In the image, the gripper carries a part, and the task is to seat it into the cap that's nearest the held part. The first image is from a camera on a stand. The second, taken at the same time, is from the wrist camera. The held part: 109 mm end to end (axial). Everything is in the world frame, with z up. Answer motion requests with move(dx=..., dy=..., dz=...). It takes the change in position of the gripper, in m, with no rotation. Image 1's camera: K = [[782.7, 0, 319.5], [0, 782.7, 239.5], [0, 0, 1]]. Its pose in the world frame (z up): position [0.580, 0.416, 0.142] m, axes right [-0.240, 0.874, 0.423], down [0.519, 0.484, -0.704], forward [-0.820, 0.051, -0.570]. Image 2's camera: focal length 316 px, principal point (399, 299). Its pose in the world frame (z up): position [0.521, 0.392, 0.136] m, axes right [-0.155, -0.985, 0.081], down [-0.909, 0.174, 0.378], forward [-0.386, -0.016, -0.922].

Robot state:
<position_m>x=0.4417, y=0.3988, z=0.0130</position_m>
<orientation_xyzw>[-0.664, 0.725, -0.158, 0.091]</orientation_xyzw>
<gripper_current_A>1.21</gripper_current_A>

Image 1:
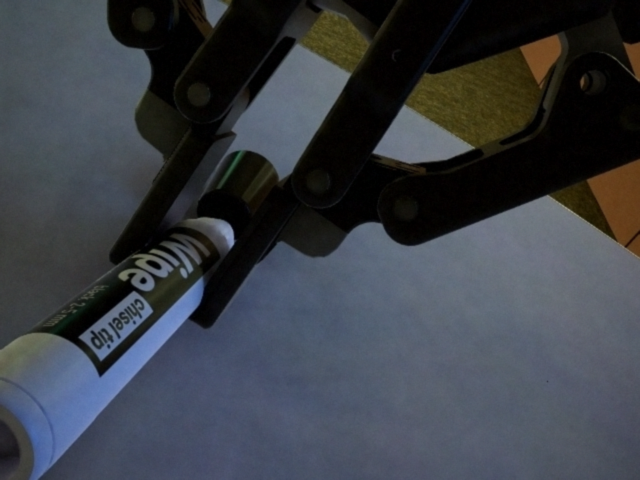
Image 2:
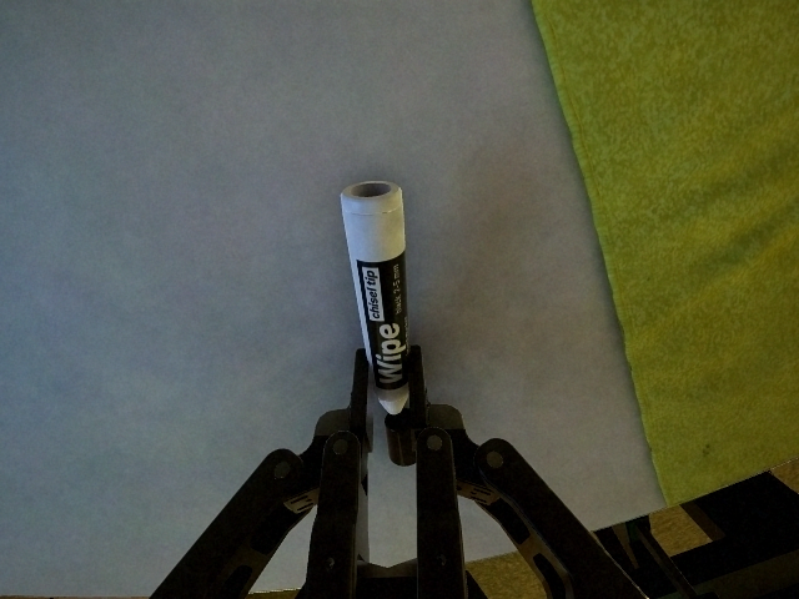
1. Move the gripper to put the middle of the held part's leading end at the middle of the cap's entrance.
move(dx=-0.0076, dy=-0.0017, dz=0.0002)
